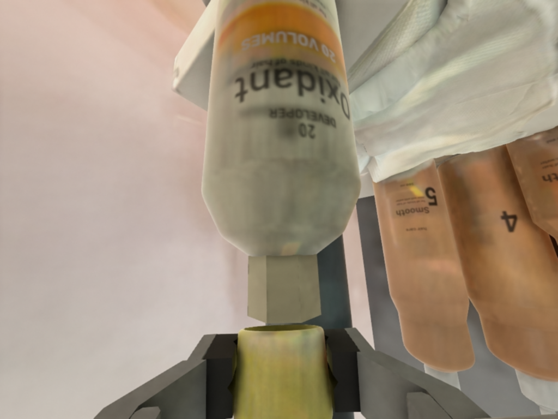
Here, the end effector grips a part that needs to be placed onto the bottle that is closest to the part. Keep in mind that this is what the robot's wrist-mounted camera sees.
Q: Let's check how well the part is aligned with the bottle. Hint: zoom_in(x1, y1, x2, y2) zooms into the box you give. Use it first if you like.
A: zoom_in(190, 259, 350, 419)
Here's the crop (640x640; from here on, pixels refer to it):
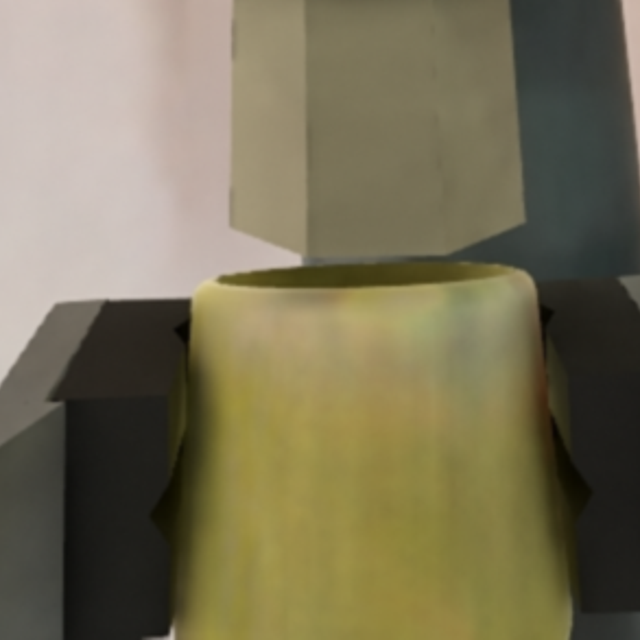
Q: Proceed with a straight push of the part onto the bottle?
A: No. Swing the part's rear end 15 deg further from the camera, pivoting on its leading end. Move the part 1.6 mm to the right and 5.4 mm nearer to the camera. Then push it straight on.
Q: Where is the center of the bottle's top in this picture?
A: (377, 207)
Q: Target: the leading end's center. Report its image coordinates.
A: (363, 273)
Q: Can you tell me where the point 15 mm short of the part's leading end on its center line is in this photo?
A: (369, 467)
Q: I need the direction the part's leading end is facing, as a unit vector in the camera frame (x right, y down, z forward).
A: [-0.03, -0.88, 0.48]
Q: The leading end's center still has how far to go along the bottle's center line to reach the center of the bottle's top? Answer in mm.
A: 7.5 mm
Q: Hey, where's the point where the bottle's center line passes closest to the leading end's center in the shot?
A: (380, 295)
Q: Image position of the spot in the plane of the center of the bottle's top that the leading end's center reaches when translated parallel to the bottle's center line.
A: (361, 192)
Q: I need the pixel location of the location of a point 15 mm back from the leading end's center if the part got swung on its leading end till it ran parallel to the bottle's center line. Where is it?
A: (368, 447)
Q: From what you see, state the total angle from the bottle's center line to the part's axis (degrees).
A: 15
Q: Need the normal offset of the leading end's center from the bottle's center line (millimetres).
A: 5.6
